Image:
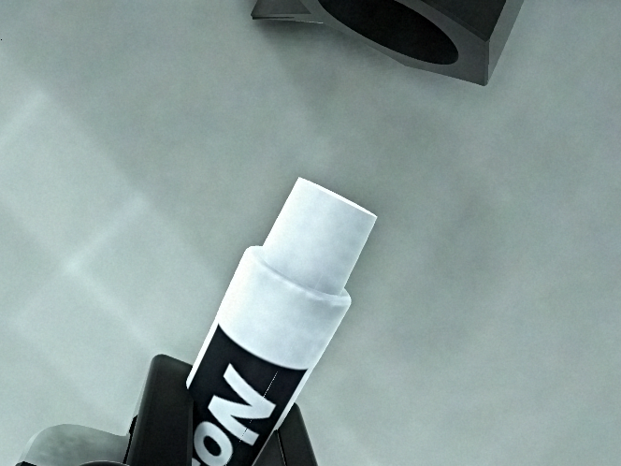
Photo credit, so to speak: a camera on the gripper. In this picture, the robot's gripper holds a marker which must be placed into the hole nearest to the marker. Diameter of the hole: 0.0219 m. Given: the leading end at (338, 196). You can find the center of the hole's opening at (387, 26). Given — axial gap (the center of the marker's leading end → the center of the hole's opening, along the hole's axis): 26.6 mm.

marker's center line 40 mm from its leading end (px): (224, 419)
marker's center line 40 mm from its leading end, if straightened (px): (225, 419)
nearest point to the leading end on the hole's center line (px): (312, 182)
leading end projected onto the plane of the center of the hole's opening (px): (417, 32)
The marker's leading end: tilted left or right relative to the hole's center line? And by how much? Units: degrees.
0°
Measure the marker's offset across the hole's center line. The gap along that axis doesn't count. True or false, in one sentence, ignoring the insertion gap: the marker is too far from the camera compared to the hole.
False, it is not too far from the camera.
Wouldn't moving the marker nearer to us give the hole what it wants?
No
